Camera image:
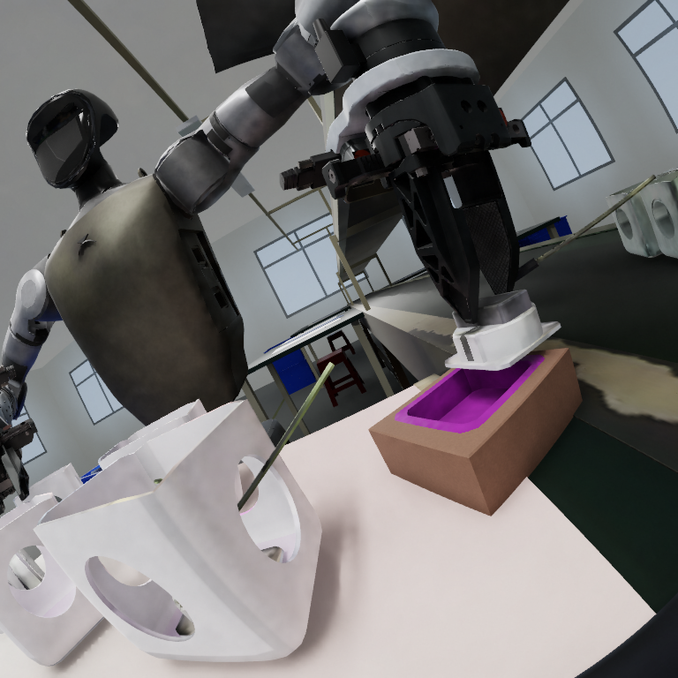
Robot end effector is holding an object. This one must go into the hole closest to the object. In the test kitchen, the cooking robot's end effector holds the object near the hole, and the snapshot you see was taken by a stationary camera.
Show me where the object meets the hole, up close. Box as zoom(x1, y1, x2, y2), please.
zoom(340, 170, 630, 460)
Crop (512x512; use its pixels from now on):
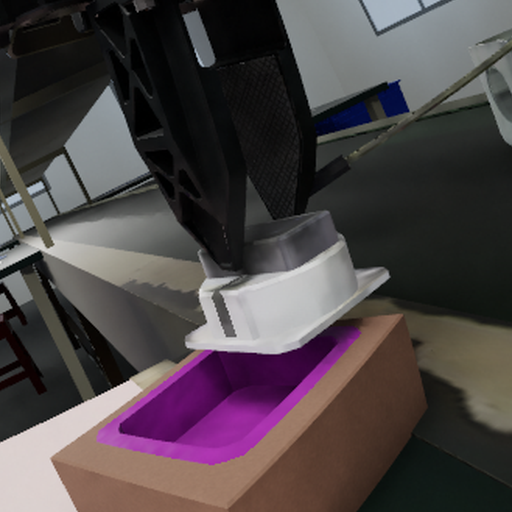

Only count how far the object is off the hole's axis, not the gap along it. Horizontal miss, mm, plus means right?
23.7 mm

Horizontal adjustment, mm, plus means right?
-23.7 mm

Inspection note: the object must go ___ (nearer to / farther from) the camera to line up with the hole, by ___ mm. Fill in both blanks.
Nearer to, 16.1 mm

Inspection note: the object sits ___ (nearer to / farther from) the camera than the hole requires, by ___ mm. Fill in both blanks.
Farther from, 16.1 mm

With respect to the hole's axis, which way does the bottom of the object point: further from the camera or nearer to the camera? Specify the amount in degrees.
Nearer, 1 deg

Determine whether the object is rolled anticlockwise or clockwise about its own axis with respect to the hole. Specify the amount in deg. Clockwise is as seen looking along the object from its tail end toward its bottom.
Clockwise, 6 deg
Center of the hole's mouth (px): [227, 386]
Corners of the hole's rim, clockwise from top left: [108, 431], [224, 342], [346, 334], [229, 451]
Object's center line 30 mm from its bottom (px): [255, 217]
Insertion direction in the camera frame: [0.45, 0.89, 0.10]
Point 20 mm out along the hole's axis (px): [200, 320]
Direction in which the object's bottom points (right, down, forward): [0.40, 0.91, 0.10]
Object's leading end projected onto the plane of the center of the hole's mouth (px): [296, 334]
